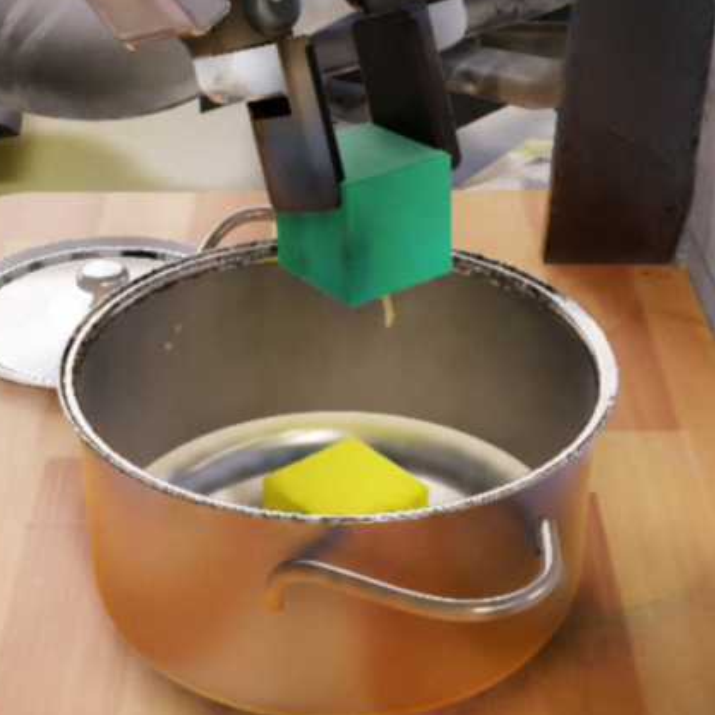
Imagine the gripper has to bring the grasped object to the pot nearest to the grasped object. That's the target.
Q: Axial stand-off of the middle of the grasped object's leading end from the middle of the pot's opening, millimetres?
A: 21 mm
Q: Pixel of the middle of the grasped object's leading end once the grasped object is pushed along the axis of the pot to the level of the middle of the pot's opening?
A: [364, 350]
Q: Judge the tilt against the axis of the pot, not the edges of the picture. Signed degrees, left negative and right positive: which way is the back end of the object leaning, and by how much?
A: -2°
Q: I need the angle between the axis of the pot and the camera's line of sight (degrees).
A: 60
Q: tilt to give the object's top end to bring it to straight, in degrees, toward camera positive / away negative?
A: +2°
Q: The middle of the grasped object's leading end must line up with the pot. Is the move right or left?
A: left
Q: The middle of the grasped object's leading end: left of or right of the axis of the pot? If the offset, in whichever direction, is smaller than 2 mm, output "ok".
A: right
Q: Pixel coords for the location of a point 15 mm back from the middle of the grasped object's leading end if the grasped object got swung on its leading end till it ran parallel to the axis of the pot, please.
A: [365, 211]
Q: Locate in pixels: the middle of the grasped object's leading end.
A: [364, 270]
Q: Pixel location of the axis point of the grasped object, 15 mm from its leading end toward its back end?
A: [362, 210]
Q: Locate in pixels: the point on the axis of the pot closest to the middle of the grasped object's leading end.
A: [339, 280]
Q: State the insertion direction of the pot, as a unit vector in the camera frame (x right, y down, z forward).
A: [-0.02, 0.87, 0.50]
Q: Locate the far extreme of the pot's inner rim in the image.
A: [341, 244]
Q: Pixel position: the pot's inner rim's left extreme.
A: [77, 359]
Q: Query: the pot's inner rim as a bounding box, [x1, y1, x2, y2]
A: [76, 244, 598, 512]
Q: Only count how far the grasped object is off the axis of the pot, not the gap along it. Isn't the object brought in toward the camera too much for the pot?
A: No
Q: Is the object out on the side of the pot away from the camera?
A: Yes
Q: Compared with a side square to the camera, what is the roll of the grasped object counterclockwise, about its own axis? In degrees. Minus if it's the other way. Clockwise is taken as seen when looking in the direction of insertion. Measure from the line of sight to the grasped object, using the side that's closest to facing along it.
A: 36
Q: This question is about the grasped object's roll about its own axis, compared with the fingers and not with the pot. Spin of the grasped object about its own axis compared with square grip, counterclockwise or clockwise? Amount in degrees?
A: 2° clockwise
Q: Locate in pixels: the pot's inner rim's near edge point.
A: [335, 512]
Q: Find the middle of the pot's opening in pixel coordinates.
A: [338, 361]
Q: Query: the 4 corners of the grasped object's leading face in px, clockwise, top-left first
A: [276, 267], [377, 233], [454, 273], [351, 310]
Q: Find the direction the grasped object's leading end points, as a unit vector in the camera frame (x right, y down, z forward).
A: [0.03, 0.89, 0.46]
